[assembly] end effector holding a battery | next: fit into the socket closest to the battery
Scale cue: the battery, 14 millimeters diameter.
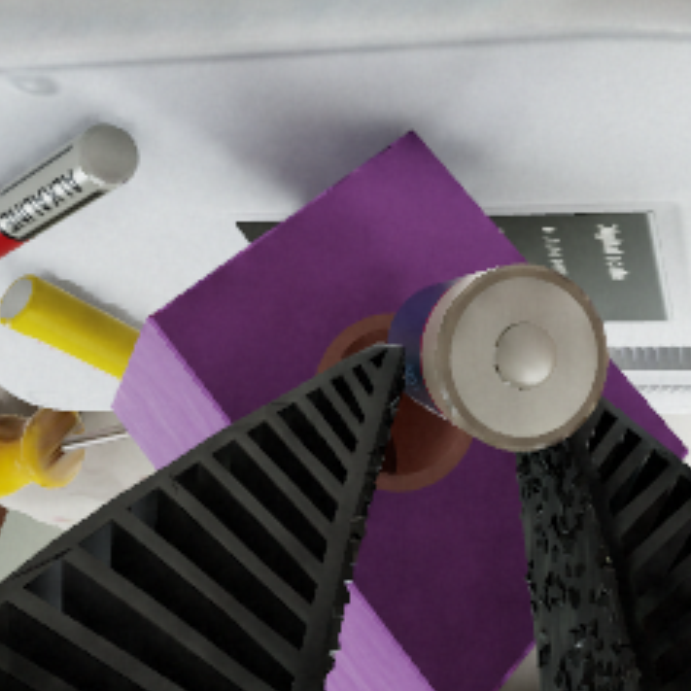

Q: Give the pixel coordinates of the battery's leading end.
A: [445, 345]

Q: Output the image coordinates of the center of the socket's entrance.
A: [397, 398]

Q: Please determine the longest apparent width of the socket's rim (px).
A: 148 px

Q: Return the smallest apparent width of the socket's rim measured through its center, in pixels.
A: 135 px

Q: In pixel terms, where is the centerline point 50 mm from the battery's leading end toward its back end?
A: [526, 355]

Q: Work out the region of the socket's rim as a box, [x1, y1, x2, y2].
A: [327, 327, 464, 474]

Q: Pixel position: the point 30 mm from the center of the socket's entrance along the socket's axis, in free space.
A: [476, 316]

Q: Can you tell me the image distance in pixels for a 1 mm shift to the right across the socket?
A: 7.4

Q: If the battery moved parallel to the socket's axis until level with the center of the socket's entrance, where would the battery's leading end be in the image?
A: [395, 396]

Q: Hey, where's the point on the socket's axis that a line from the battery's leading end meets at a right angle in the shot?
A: [447, 346]

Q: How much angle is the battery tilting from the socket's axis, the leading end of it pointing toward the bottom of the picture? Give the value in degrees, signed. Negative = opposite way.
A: -21

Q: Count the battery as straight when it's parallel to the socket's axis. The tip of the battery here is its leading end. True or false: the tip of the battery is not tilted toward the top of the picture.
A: False

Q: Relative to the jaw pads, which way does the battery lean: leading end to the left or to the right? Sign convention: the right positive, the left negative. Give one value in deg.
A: -1
